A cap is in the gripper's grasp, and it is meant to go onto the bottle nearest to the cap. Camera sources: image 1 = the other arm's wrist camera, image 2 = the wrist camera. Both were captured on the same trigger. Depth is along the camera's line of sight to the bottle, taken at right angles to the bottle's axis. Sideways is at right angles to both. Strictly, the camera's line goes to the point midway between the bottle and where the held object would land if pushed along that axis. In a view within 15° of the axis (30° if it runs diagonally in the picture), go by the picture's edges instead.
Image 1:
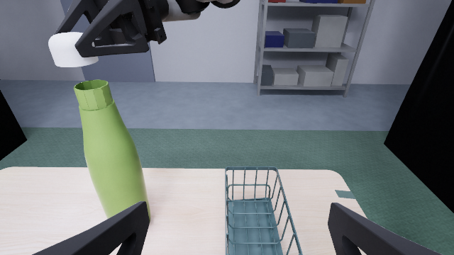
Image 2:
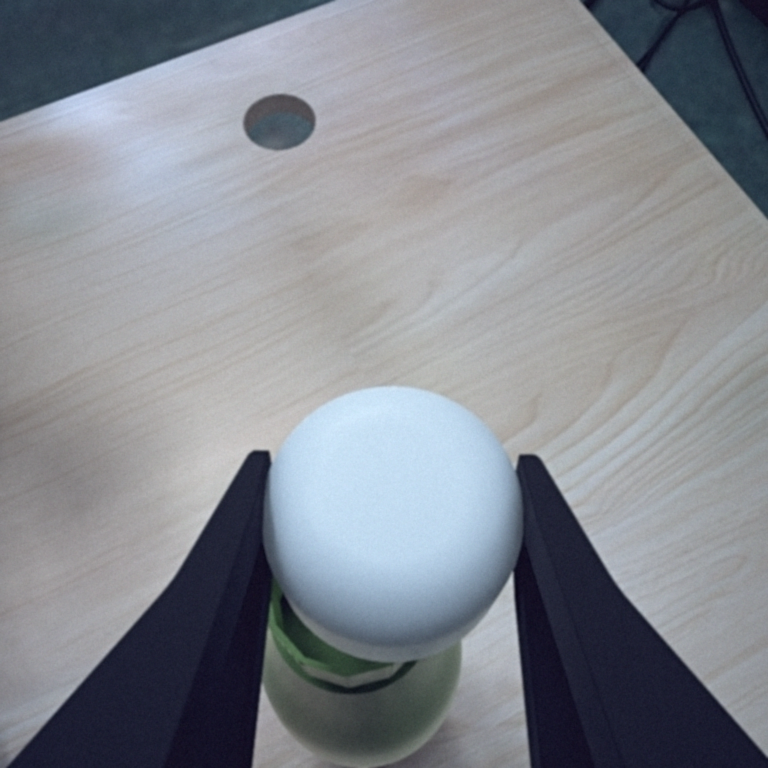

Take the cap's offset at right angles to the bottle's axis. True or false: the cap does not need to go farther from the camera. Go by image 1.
True
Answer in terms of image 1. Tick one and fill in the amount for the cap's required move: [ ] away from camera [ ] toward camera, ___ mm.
Toward camera, 5.8 mm
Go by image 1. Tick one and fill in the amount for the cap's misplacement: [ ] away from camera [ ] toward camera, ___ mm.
Away from camera, 5.8 mm
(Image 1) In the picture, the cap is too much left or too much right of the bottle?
Too much left
